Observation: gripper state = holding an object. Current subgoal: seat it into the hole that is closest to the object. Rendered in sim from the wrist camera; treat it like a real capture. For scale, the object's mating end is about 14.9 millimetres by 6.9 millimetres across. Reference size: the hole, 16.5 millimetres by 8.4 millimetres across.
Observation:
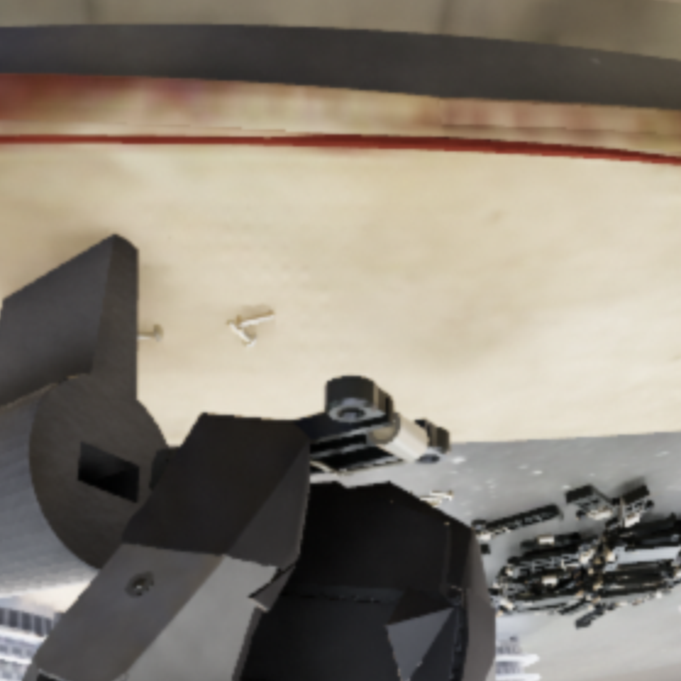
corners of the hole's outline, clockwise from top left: (80, 440), (139, 466), (137, 503), (77, 480)
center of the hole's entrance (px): (109, 472)
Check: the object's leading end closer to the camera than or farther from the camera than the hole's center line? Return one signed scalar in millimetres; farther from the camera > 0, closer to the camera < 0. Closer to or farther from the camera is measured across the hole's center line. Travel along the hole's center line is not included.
-3
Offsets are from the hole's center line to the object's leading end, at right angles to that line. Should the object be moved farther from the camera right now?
Yes
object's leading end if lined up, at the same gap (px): (178, 450)
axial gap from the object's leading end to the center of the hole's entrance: 19 mm
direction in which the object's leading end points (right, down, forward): [-0.77, 0.30, 0.57]
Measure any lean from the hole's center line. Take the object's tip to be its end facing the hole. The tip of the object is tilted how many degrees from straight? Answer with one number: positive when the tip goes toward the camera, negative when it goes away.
-4°
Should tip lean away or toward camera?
toward
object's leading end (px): (178, 480)
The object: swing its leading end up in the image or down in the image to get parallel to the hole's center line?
down
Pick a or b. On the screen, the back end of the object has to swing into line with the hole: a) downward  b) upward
b
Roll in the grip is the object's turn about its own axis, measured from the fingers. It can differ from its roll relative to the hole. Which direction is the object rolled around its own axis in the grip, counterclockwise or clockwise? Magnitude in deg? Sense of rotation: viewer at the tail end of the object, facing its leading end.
counterclockwise, 7 degrees
